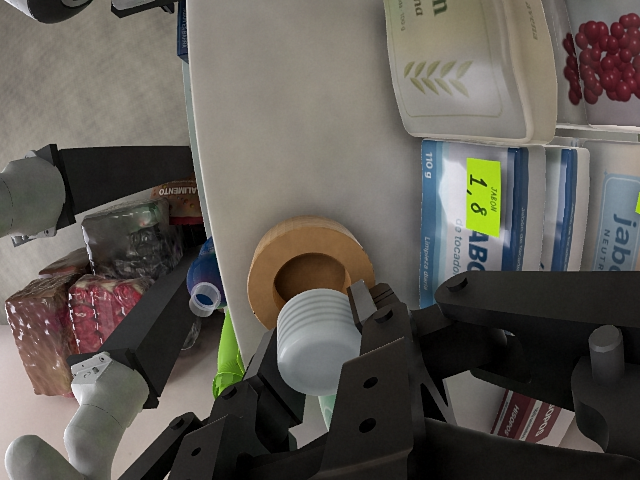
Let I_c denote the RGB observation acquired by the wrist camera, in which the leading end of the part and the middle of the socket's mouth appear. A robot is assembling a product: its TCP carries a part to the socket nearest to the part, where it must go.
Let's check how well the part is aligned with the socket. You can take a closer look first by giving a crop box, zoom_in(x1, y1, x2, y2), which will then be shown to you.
zoom_in(210, 210, 400, 400)
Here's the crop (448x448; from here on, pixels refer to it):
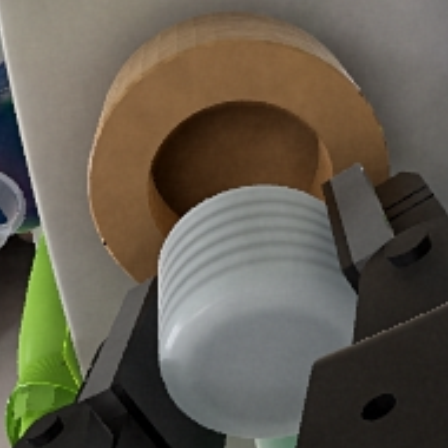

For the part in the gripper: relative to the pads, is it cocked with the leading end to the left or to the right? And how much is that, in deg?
0 degrees

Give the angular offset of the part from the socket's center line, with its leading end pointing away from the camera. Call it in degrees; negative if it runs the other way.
-5

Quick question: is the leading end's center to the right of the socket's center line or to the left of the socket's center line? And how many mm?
0.1 mm right

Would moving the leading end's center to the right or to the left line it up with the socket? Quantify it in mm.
0.1 mm left

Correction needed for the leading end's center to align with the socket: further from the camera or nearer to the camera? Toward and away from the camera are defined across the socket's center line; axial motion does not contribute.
nearer

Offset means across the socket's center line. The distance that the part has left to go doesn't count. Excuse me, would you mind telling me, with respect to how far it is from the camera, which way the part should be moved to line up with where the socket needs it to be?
Nearer the camera

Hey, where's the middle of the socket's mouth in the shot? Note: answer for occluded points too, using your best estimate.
[241, 189]

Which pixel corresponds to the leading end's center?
[257, 270]

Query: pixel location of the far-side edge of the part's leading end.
[272, 343]

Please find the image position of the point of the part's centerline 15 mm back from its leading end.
[268, 334]

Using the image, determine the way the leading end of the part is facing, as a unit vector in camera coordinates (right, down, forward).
[-0.10, -0.36, 0.93]

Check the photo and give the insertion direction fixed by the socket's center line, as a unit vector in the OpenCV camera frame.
[-0.10, -0.28, 0.96]

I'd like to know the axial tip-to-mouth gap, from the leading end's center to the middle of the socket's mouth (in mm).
14.6

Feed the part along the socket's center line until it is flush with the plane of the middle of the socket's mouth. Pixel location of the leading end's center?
[248, 226]
